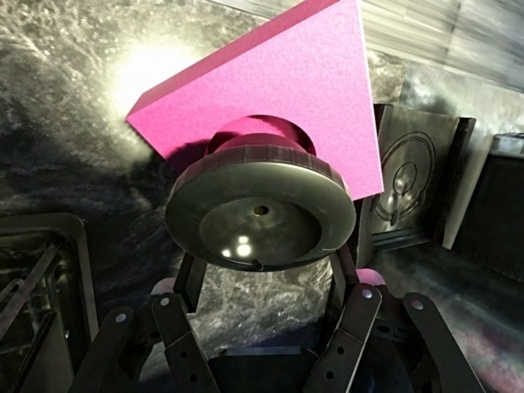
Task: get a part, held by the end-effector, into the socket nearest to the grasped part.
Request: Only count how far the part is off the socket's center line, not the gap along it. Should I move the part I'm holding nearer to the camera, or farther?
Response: I should move it farther.

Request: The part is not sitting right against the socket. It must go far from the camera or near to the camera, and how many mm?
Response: Far from the camera, by 3.0 mm.
